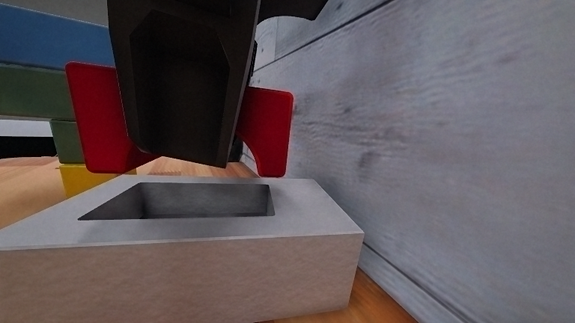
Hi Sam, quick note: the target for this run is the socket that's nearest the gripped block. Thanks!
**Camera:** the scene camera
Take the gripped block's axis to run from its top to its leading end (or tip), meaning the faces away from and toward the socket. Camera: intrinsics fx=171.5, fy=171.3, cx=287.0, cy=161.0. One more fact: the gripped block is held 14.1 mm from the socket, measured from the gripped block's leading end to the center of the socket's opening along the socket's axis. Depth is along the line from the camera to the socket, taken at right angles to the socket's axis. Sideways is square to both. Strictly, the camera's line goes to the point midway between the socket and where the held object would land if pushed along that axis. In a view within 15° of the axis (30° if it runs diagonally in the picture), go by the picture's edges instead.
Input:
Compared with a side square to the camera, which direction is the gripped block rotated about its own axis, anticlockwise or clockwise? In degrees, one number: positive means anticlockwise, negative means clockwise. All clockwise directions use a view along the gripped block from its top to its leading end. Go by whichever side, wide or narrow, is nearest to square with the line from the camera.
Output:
-11.9

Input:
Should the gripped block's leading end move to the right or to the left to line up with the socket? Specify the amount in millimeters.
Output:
left, 3 mm

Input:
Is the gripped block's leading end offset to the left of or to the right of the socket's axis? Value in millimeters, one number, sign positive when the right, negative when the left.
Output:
3

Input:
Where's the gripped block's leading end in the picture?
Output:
(207, 164)

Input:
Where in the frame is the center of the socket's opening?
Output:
(199, 197)

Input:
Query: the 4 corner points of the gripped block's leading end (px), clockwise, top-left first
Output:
(85, 174), (144, 153), (274, 159), (285, 178)

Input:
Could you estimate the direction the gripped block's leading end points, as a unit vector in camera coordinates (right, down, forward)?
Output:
[-0.10, 0.97, 0.23]

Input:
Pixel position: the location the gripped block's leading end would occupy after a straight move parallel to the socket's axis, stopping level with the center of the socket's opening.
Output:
(208, 196)

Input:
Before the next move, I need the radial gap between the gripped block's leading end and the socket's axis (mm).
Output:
3 mm
